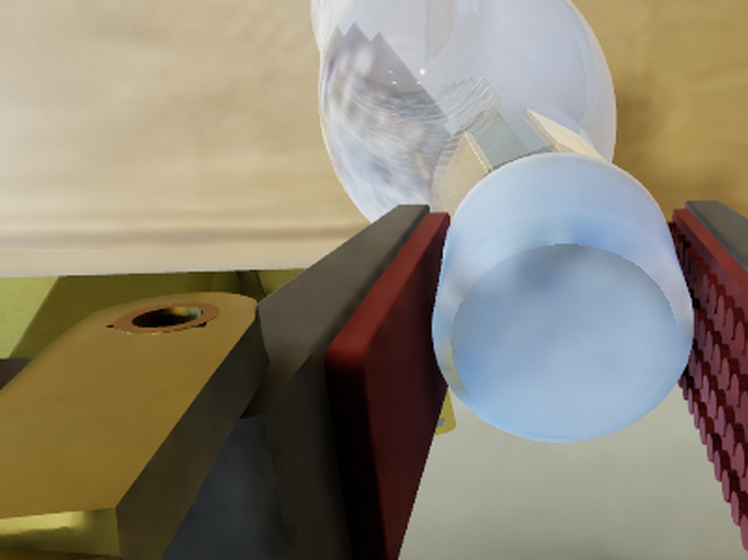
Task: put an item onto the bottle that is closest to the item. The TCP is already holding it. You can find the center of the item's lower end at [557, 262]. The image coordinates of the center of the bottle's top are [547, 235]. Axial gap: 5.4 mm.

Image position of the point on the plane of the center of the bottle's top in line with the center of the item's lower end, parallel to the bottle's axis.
[548, 246]
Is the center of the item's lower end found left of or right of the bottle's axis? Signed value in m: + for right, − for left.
0.0001
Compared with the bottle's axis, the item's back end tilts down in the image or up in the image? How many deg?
down, 1°
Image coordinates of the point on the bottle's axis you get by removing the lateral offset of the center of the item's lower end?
[557, 250]
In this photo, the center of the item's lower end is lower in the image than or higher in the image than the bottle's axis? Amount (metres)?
lower, 0.0018 m
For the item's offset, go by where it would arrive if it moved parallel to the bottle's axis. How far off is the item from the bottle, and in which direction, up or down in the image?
1.8 mm down
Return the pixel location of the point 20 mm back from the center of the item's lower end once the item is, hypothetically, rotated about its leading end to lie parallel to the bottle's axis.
[601, 332]
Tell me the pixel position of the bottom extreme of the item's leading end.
[557, 356]
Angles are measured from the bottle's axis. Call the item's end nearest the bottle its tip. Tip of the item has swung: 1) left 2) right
2
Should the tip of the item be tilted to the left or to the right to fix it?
The tip should be tilted to the left.
